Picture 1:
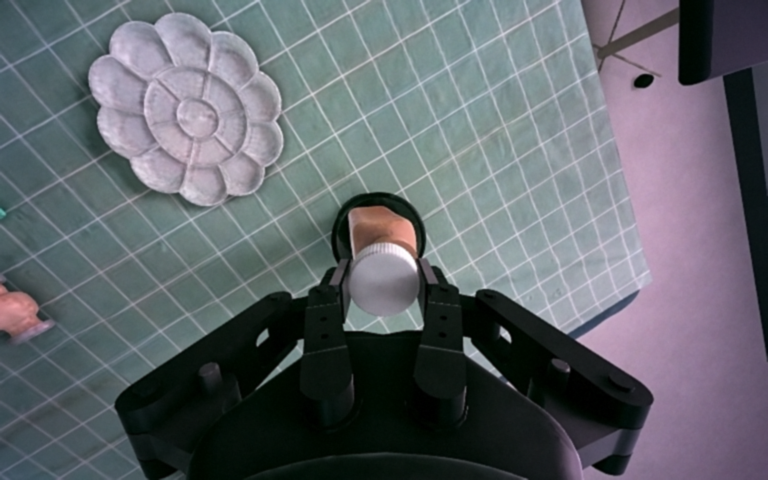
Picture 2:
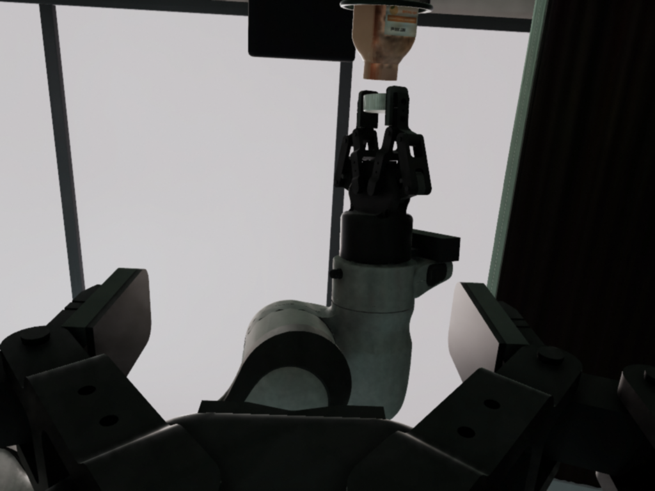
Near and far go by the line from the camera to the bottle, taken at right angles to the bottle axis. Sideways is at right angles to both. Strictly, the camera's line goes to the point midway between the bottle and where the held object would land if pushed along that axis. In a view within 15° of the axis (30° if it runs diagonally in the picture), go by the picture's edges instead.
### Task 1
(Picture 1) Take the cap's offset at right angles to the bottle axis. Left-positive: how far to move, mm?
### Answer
-9 mm
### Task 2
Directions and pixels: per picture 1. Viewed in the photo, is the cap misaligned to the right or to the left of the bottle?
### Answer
Left
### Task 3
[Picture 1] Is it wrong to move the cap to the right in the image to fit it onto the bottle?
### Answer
No
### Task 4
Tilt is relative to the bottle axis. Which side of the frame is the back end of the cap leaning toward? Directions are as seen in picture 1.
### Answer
Left
